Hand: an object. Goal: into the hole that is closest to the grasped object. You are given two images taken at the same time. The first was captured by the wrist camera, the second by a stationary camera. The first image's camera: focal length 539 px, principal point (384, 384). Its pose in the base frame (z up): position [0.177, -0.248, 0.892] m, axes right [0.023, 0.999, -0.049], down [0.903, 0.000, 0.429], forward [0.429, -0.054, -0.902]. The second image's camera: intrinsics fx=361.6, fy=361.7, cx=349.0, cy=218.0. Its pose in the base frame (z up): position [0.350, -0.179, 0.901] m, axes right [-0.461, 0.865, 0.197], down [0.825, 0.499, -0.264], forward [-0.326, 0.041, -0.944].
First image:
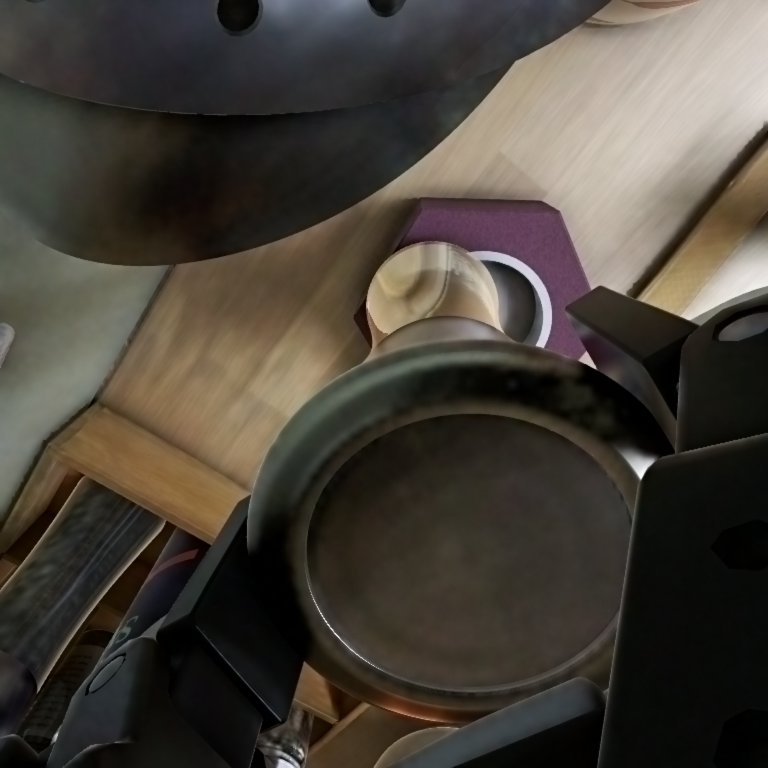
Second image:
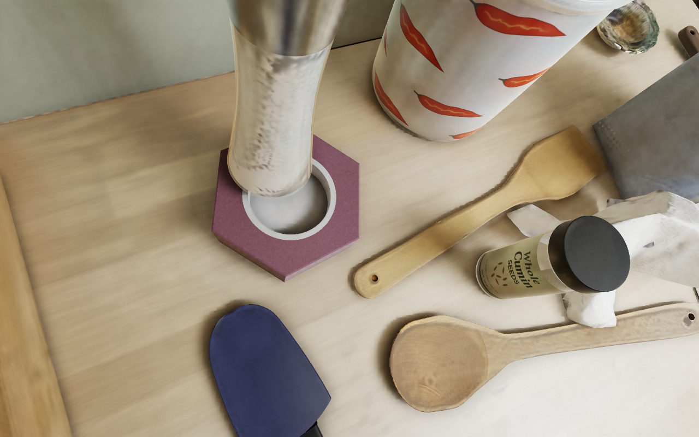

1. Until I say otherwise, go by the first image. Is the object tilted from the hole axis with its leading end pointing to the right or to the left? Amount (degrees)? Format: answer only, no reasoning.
Left, 1°

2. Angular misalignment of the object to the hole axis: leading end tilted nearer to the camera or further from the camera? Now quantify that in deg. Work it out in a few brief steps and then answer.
If it were straight, the object would be seen about 18° from end-on
It's seen about 11° from end-on
Its rear end leans 18 - 11 = 7° nearer to the camera, so its leading end points further from the camera
Answer: Further, 7°

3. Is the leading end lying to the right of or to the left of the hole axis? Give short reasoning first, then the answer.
Leading end at (431, 308), hole at (478, 323)
Gap along the axis ≈ 10.3 mm
Pushed straight in, it lands at (431, 302)
Its miss has a component of 41.9 px to the left
Scale that way ≈ 2.05 px/mm
Offset = 41.9 / 2.05 = 20.4 mm
Answer: Left

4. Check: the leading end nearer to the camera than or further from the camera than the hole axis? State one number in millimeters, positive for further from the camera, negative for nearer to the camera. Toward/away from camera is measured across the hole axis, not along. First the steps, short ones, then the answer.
The first image: leading end at (431, 308), hole at (478, 323)
The second image: leading end at (270, 162), hole at (290, 194)
Let g be the gap along the axis, d the offset away from the first image's camera, and s the offset to the right in the first image
s ≈ -20.4 mm
In the first image it looks -13.9 mm out along the axis: 0.35 g + 0.93 d + 0.1 s = -13.9
In the second image it looks 22.0 mm out along the axis: 0.33 g - 0.93 d - 0.16 s = 22.0
Solving: g = 10.1 mm, d = -16.6 mm
Answer: -16.6
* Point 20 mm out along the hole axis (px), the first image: (483, 337)
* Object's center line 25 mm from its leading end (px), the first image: (433, 319)
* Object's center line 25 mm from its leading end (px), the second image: (272, 143)
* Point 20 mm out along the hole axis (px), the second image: (291, 185)
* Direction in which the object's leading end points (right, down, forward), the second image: [-0.24, 0.36, 0.90]
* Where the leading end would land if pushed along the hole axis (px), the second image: (270, 167)

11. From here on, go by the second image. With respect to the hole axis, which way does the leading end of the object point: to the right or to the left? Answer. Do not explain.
Left

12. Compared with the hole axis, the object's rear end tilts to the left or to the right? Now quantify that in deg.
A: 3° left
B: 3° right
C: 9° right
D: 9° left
B
